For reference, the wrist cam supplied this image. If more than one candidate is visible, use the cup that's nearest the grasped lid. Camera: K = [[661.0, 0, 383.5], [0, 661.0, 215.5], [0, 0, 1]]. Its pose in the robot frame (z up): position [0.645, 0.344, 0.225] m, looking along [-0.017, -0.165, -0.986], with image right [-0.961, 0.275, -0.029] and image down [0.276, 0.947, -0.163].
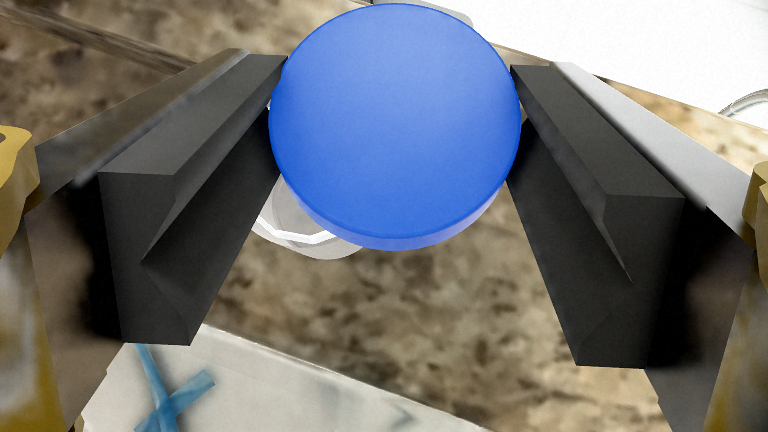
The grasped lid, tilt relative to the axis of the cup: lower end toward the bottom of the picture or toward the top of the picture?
down
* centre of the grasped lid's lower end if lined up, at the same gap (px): x=270, y=109
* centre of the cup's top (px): x=305, y=166
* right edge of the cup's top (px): x=379, y=166
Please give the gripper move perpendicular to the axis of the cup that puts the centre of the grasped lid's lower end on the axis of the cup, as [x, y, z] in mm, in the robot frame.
[21.8, -11.8, 0.0]
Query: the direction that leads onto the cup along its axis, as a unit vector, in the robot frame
[0.00, 0.00, -1.00]
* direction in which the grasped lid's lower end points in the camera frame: [0.01, 0.25, 0.97]
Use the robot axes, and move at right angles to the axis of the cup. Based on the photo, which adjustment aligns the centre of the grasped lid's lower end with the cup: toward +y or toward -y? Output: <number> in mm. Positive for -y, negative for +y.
11.8
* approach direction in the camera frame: [0.03, 0.16, 0.99]
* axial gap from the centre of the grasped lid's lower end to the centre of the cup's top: 47.3 mm
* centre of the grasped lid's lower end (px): x=394, y=135
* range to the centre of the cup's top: 17.8 cm
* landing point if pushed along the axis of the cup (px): x=396, y=186
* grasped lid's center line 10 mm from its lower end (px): x=394, y=114
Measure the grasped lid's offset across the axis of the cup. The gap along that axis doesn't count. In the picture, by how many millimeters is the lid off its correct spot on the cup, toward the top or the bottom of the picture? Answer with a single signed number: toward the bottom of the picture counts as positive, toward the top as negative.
+5.3 mm
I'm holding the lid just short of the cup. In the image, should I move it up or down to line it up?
up
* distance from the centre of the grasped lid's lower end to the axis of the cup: 24.8 mm
